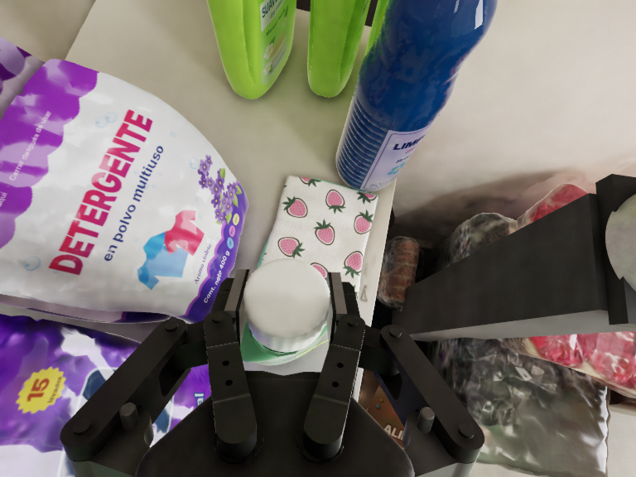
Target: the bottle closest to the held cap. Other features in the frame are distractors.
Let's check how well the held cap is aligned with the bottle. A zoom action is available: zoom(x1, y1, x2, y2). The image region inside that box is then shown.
zoom(190, 230, 340, 380)
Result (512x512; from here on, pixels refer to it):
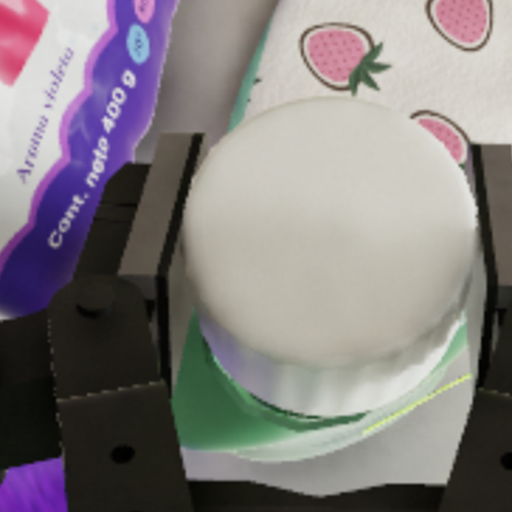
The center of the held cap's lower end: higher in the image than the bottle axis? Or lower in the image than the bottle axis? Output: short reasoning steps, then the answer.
Lower end at [330, 287], bottle at [311, 313]
Gap along the axis ≈ 5.2 mm
Pushed straight on, it lands at [330, 290]
Its miss has a component of 23.1 px toward the top of the picture
Scale that way ≈ 6.13 px/mm
Offset = 23.1 / 6.13 = 3.8 mm
Answer: Higher
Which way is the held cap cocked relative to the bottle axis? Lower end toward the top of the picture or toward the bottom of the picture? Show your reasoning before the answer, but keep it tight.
Lower end at [330, 287]
30 mm back along its center line: [332, 231]
If it were straight, that would be at [329, 268]
The difference has a component of 37.4 px toward the top of the picture
At about 7.11 px/mm, that's 37.4 / 7.11 = 5.3 mm
Its back end leans asin(5.3 / 30) = 10° that way, so its lower end points toward the bottom of the picture
Answer: Down
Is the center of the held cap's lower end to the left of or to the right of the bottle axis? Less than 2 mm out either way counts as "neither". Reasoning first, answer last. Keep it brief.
Lower end at [330, 287], bottle at [311, 313]
Gap along the axis ≈ 5.2 mm
Pushed straight on, it lands at [330, 290]
Its miss has a component of 18.6 px to the right
Scale that way ≈ 6.0 px/mm
Offset = 18.6 / 6.0 = 3.1 mm
Answer: Right
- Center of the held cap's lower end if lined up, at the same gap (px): [310, 311]
